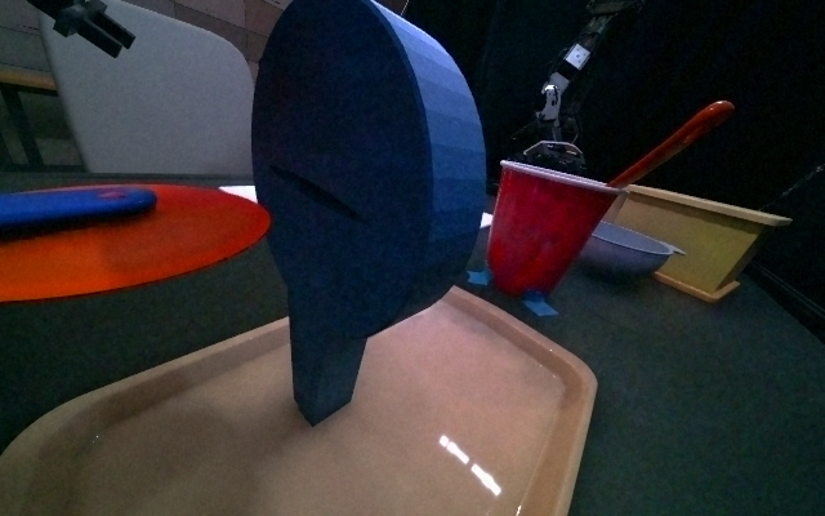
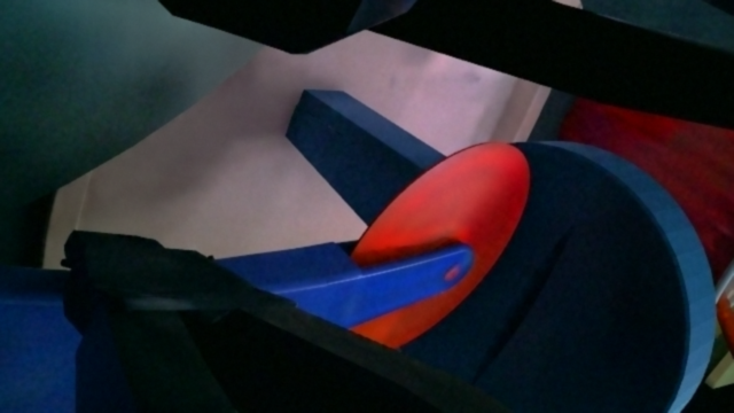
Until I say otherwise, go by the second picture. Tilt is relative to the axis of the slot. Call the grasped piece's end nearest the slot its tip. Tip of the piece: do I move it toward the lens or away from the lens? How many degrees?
Away from the lens, 1.6°

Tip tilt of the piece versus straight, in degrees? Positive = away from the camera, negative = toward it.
-1.6°

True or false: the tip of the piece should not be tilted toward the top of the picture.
False

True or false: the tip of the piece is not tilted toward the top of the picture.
True

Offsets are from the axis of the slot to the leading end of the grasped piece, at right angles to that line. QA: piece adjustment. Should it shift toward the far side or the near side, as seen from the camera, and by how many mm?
Far side, 5.6 mm

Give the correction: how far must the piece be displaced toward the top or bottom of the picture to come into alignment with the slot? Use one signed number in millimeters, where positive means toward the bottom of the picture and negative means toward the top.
+16.7 mm

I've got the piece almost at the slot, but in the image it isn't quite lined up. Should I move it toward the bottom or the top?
bottom
